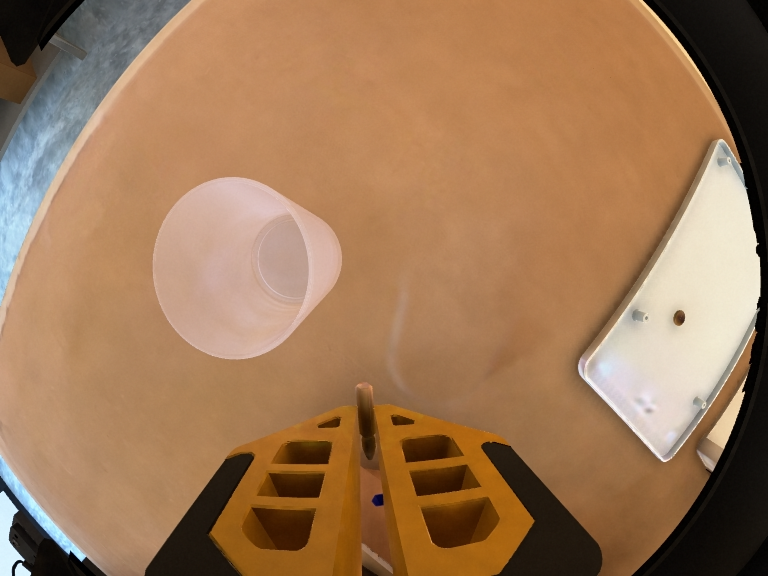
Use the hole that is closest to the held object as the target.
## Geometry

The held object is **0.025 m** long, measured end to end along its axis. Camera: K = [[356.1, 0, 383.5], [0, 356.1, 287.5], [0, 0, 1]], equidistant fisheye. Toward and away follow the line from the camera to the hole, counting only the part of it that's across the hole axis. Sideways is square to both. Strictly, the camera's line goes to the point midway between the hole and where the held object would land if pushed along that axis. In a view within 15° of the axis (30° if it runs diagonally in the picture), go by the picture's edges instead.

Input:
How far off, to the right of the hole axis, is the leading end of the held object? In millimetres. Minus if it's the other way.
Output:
3
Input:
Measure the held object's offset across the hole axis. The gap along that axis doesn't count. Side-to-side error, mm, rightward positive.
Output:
3 mm
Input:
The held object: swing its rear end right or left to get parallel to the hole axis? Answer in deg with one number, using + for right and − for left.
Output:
-13
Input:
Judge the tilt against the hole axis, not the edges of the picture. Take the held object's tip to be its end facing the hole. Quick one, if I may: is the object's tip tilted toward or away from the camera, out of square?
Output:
Toward
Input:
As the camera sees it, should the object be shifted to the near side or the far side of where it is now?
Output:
the far side
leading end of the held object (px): (370, 458)
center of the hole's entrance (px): (379, 500)
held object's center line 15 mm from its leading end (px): (366, 417)
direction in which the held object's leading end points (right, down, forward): [0.05, 0.97, 0.24]
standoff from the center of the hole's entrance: 32 mm
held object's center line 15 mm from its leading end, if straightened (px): (356, 427)
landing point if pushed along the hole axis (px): (391, 505)
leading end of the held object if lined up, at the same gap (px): (356, 452)
